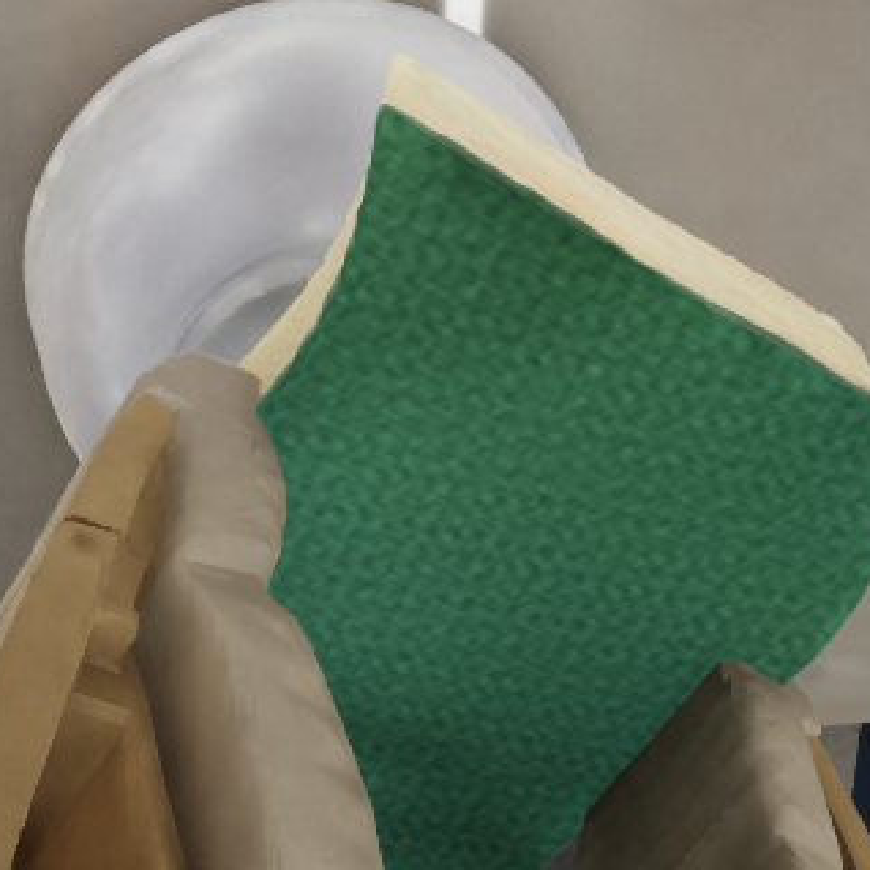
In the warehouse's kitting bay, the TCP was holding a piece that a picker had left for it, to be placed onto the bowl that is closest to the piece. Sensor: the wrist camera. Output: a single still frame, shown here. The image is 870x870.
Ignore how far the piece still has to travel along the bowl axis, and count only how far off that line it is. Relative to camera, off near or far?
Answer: Near

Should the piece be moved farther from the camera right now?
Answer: Yes

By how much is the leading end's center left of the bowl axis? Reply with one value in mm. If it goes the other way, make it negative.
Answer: -12.2

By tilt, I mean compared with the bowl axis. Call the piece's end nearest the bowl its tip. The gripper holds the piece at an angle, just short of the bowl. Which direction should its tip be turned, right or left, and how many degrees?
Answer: Left, 9 degrees

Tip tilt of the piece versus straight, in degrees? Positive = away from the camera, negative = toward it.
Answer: -4°

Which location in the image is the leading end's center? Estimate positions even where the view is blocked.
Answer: [429, 503]

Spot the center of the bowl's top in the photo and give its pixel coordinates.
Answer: [336, 422]

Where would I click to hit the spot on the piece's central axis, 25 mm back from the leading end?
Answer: [422, 632]

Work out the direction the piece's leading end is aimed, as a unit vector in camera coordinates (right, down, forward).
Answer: [0.00, -0.33, 0.94]

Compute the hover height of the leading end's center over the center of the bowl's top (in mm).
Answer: 31.3 mm

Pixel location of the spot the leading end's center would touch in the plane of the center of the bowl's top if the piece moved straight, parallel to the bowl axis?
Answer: [407, 403]

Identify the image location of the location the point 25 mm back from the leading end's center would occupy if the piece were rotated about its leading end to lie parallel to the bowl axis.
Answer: [453, 616]

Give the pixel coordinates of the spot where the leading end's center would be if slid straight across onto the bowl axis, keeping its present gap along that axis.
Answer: [343, 526]
